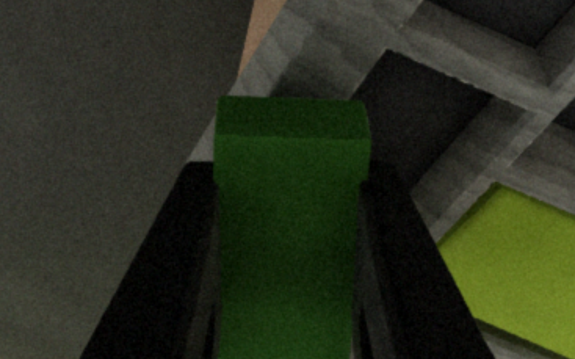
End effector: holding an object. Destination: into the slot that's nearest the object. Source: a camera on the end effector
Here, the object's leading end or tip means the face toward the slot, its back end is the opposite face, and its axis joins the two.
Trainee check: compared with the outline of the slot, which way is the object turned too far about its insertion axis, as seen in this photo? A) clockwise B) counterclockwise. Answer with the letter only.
B
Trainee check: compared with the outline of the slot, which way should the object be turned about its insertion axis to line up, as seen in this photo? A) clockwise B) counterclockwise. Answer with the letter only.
A
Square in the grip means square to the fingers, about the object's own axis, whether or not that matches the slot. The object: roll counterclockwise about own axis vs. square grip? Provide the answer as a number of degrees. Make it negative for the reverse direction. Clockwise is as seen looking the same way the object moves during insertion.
-2
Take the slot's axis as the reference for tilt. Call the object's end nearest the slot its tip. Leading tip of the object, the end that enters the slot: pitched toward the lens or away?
Away
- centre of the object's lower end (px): [283, 224]
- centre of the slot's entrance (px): [375, 183]
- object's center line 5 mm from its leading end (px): [284, 257]
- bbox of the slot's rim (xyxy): [243, 50, 532, 291]
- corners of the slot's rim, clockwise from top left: [387, 50], [532, 115], [366, 291], [243, 241]
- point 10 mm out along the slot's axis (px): [378, 250]
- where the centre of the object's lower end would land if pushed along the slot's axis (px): [287, 175]
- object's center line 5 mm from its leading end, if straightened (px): [280, 260]
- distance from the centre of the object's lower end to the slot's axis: 13 mm
